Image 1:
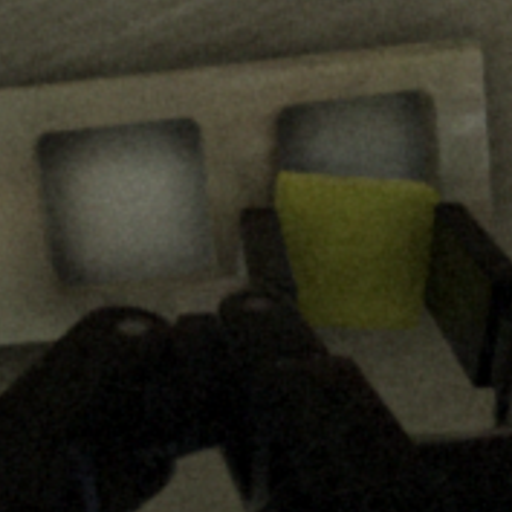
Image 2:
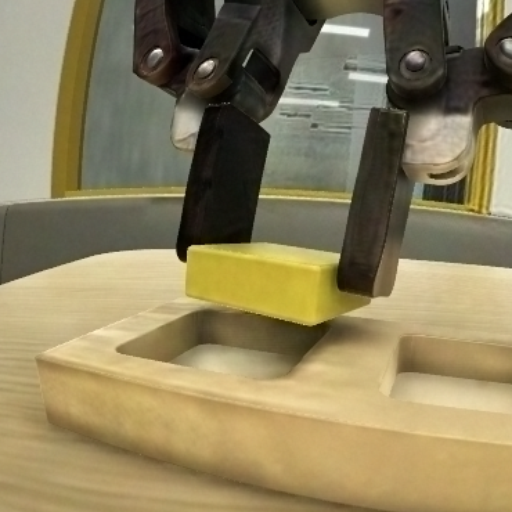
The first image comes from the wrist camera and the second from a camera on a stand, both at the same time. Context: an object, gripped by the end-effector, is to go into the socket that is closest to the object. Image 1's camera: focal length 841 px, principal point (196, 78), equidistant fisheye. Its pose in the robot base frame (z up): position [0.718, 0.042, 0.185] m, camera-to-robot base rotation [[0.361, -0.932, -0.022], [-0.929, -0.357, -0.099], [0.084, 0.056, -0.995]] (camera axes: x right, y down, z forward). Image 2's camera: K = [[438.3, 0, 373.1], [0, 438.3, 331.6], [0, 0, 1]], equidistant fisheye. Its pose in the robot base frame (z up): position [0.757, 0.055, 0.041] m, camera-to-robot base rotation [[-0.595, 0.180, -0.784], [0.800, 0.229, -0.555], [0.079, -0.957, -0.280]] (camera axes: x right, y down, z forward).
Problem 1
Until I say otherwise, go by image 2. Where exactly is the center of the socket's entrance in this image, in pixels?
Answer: (229, 336)
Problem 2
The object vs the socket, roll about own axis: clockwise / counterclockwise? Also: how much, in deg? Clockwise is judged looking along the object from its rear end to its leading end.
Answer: 11.2° clockwise
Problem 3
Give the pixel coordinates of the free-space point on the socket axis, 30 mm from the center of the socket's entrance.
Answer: (232, 185)
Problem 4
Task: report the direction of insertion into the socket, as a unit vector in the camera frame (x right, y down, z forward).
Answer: [-0.08, 0.96, 0.28]
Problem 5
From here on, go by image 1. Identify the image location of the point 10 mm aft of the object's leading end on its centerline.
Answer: (354, 259)
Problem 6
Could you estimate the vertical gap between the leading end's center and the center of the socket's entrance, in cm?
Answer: 0.55
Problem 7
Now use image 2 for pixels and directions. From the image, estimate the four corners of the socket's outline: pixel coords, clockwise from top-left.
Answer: (106, 350), (201, 307), (335, 324), (278, 382)
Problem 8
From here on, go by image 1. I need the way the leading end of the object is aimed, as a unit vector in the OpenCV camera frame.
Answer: [-0.04, -0.10, 0.99]
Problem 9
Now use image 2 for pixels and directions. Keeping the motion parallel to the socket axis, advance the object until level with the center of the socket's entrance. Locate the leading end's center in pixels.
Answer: (280, 325)
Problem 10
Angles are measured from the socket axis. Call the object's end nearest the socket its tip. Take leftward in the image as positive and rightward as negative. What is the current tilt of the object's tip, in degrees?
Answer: 3.6°
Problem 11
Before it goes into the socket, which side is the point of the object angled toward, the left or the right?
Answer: It's angled toward the left.
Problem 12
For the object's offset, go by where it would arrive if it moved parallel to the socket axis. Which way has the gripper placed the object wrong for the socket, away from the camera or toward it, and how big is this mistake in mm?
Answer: Away from the camera, 8.2 mm.
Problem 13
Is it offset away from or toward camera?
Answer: Away
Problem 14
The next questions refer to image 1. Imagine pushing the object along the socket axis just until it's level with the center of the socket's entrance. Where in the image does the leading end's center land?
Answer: (337, 238)
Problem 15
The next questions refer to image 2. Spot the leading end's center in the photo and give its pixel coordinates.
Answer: (281, 301)
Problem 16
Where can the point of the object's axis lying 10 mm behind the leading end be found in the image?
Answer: (285, 255)
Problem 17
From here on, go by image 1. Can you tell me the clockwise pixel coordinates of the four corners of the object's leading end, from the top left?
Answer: (277, 169), (425, 180), (405, 312), (260, 306)
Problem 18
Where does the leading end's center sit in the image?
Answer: (343, 244)
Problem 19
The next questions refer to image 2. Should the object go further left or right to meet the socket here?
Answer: left
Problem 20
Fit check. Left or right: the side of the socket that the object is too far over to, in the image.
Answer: Right
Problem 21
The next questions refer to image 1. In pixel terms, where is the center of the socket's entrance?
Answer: (363, 180)
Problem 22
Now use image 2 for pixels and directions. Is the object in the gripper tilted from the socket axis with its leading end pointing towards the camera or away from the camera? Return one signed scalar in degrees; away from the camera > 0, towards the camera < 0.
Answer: -0.9
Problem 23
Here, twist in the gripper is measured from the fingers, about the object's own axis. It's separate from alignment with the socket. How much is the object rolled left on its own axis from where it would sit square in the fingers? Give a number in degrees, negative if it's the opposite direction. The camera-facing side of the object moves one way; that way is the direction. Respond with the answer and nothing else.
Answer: 5.9
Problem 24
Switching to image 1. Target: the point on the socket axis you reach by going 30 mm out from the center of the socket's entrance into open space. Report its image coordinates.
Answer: (408, 208)
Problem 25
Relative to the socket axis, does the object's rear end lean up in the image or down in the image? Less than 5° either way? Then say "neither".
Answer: neither
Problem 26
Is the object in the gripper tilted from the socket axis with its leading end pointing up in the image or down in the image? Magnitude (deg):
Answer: 2.6° up
